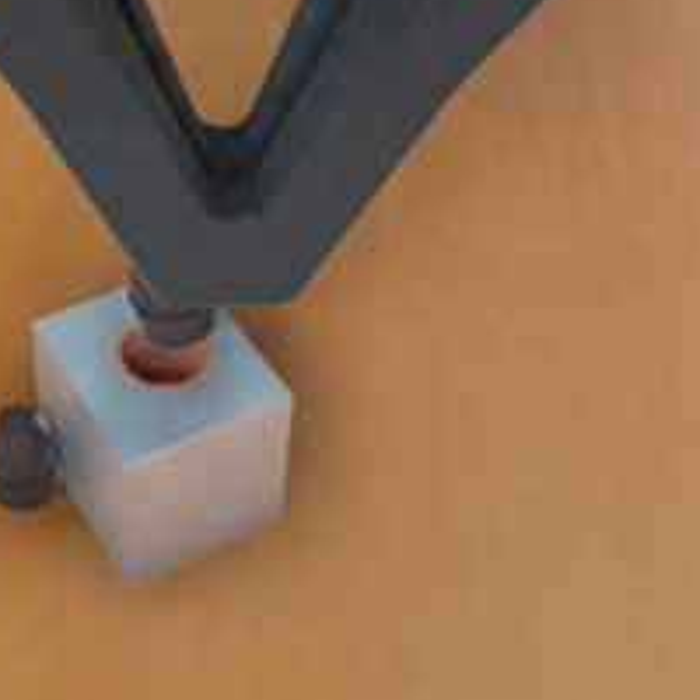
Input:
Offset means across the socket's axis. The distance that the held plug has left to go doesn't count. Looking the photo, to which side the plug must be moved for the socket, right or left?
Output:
Left

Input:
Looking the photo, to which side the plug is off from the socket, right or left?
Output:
Right

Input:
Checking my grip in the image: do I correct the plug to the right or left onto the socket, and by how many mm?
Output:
Left, 1.6 mm

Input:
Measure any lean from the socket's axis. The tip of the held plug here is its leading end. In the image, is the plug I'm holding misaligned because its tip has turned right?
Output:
Yes
